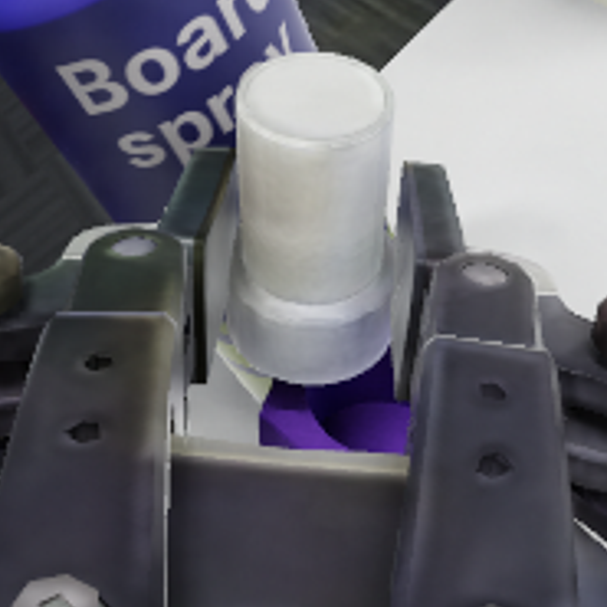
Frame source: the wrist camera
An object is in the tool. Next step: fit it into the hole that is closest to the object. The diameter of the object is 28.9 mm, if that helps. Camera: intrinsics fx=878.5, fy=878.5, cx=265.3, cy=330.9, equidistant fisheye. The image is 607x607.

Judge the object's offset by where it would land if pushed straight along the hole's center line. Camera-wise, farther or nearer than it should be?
Farther

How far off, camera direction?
6.3 mm too far from the camera.

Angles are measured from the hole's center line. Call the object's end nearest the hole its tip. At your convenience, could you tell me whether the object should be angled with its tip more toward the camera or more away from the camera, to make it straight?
Toward

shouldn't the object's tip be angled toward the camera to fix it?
yes
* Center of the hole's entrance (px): (392, 389)
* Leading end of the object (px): (310, 317)
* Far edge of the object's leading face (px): (318, 255)
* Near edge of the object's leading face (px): (302, 386)
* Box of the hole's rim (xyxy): [306, 326, 478, 460]
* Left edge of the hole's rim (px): (305, 381)
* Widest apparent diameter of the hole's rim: 173 px
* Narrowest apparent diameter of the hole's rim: 133 px
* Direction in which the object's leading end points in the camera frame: [0.02, 0.62, 0.79]
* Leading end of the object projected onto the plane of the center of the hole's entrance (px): (309, 354)
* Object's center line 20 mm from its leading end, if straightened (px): (313, 228)
